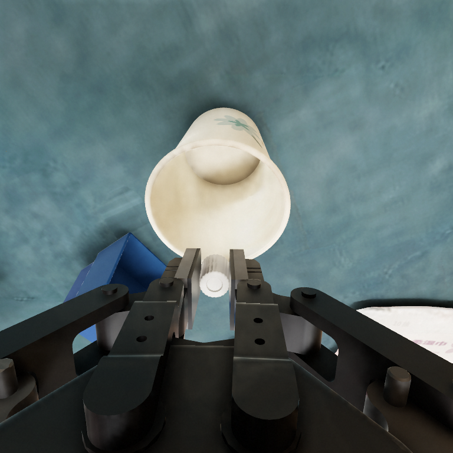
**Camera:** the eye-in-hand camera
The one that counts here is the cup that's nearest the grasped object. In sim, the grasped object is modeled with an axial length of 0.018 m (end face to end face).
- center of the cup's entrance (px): (217, 210)
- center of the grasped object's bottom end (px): (215, 267)
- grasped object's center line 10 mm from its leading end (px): (215, 276)
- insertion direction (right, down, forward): [0.01, -0.56, 0.83]
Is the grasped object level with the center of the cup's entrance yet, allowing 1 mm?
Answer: no
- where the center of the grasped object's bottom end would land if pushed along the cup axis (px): (216, 250)
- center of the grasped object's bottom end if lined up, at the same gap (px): (216, 225)
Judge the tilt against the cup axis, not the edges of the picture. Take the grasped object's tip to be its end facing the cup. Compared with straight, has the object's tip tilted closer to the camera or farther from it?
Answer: Farther from the camera.
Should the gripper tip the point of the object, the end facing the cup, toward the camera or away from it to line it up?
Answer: Toward the camera
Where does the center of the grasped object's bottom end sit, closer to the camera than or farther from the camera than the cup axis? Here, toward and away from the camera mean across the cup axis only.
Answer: farther
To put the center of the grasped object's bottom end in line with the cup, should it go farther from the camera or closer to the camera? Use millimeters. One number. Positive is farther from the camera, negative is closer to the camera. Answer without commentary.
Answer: -25.5
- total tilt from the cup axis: 14°
